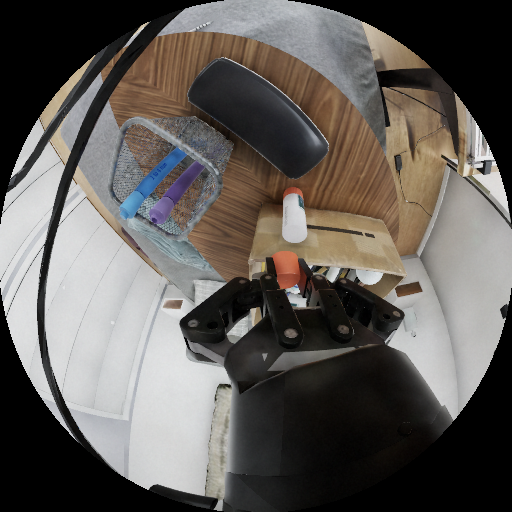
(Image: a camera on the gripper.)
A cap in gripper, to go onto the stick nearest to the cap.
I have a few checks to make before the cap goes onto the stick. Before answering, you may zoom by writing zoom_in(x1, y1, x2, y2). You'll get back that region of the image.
zoom_in(240, 190, 340, 290)
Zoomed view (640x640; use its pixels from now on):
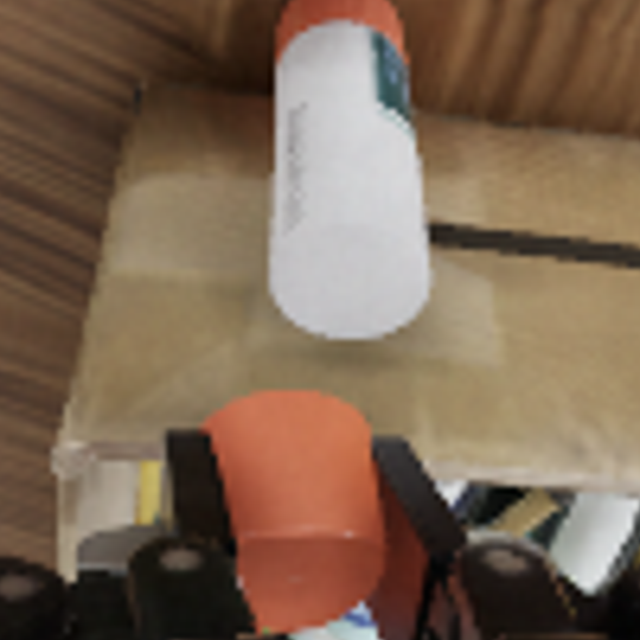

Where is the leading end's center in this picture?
(282, 449)

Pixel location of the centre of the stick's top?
(350, 283)

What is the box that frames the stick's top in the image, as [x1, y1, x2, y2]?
[269, 221, 430, 339]

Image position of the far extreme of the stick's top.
(348, 340)

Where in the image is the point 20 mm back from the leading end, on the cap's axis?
(291, 559)

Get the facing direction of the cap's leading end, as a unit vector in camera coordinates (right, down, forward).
[0.03, -0.76, 0.65]

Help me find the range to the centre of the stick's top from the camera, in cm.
18.6 cm

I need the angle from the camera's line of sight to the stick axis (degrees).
43°

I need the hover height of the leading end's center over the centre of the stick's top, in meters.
0.0276 m

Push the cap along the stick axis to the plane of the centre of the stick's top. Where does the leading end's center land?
(287, 321)

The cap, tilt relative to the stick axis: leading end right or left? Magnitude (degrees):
left, 6°

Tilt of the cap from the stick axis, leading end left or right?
left

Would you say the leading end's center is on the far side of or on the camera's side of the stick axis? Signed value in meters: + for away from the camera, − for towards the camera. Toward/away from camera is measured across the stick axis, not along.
0.0089

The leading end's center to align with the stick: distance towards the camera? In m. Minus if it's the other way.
0.0089

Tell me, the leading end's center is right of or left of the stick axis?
left

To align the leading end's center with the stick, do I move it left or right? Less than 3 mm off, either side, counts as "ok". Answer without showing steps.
right
